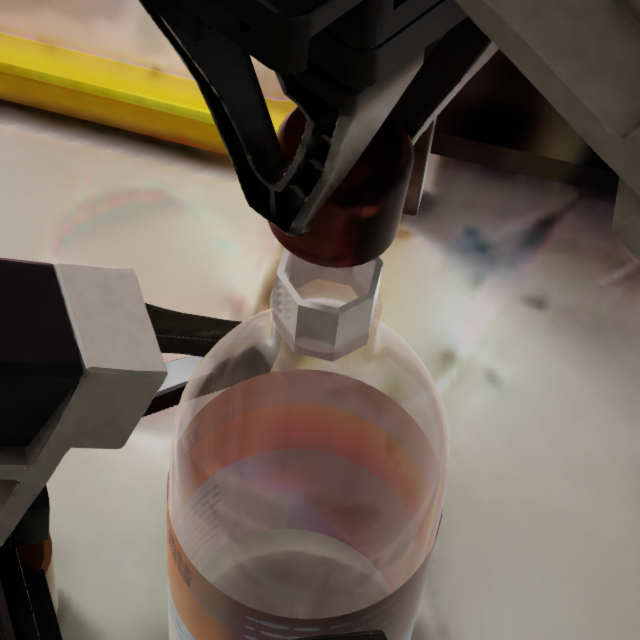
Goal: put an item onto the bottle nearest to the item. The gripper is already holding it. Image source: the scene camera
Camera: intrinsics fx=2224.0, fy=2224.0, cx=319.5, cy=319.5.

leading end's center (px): (332, 213)
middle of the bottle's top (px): (330, 268)
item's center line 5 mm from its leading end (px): (335, 198)
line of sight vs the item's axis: 38°
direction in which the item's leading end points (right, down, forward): [-0.12, 0.56, 0.82]
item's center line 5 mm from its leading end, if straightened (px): (334, 199)
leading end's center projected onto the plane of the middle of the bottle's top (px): (328, 250)

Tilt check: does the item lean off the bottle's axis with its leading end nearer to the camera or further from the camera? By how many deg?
nearer, 4°

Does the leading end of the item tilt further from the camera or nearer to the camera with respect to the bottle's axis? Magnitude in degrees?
nearer, 4°

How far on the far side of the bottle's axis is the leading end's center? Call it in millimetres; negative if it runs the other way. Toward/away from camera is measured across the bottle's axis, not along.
4

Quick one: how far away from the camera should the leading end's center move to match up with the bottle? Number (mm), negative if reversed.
-4

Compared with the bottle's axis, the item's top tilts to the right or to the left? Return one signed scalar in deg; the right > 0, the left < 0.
3

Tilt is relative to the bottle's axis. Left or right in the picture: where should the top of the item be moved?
Left
